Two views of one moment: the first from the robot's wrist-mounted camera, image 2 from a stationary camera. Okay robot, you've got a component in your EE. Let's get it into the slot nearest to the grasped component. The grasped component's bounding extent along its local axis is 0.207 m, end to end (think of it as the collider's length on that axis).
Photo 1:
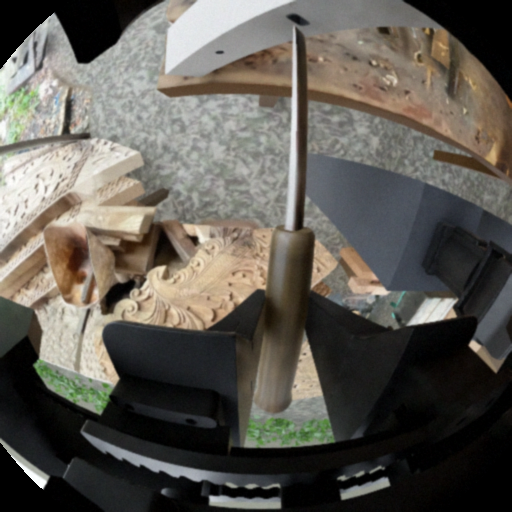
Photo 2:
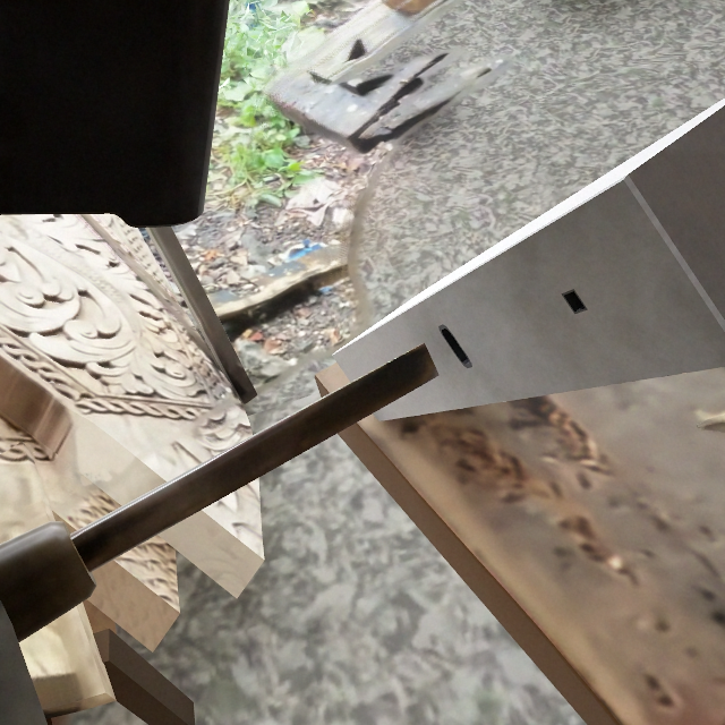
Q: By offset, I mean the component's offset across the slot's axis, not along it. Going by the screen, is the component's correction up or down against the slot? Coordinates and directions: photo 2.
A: The correction is down on the screen.
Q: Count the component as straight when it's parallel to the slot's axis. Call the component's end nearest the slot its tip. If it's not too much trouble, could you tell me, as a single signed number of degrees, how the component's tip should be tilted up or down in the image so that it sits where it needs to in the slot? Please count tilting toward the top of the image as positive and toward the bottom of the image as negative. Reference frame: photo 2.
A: +7°
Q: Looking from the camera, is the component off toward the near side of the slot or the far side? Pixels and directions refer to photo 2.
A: Near side
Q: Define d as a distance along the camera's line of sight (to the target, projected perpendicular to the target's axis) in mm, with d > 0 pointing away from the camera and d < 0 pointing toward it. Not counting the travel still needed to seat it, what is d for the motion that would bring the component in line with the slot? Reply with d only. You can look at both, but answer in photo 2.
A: 1.2
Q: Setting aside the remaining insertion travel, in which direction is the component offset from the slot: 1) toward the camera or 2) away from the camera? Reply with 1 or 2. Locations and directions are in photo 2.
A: 1
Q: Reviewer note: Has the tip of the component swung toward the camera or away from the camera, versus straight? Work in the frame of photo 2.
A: The tip has swung 6° away from the camera.
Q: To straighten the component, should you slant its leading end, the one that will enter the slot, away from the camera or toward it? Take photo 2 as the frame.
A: toward
